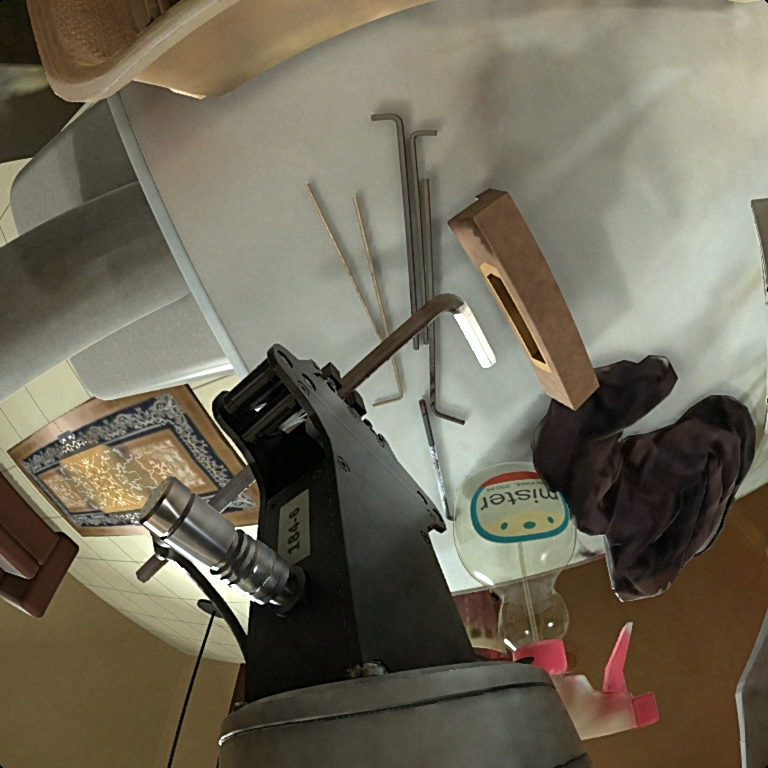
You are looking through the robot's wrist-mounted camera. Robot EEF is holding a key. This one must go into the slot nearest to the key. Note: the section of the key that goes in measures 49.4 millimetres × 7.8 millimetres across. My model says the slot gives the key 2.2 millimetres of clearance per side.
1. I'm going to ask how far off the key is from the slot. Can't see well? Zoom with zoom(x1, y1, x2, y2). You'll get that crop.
zoom(280, 170, 550, 440)
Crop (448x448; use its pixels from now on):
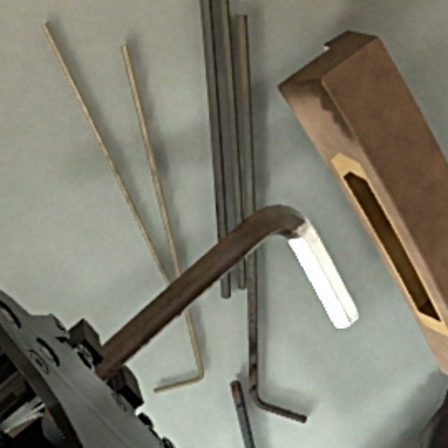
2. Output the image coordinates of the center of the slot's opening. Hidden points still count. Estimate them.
(393, 248)
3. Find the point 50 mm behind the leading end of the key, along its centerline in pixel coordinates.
(208, 357)
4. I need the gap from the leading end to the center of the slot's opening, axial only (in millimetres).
10.5 mm
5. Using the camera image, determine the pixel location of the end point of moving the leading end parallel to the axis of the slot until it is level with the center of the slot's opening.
(350, 229)
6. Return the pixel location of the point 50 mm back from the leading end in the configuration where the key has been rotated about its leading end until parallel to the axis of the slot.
(203, 353)
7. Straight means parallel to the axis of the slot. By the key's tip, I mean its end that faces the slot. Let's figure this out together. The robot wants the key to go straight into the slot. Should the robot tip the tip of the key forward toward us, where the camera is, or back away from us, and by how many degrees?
Forward toward us, 4 degrees.
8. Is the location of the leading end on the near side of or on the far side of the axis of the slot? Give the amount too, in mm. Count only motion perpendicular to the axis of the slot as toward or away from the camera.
Far side, 17.7 mm
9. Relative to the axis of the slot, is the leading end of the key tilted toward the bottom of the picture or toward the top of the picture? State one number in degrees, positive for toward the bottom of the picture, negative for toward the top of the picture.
-2
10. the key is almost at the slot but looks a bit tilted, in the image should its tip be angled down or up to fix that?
its tip should be angled down.
